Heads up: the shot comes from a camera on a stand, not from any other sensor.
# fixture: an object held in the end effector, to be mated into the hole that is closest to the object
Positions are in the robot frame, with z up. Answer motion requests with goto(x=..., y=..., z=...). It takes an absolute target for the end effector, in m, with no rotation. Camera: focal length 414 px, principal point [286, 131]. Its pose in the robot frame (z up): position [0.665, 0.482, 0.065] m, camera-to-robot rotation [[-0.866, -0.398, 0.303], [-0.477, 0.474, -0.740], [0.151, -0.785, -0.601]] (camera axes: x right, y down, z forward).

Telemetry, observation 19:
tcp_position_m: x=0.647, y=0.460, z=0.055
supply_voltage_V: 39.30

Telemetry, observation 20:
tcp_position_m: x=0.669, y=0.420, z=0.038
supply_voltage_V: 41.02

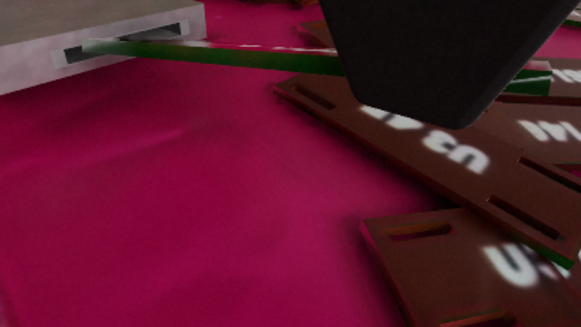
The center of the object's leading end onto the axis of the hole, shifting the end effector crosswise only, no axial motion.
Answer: goto(x=0.669, y=0.420, z=0.038)
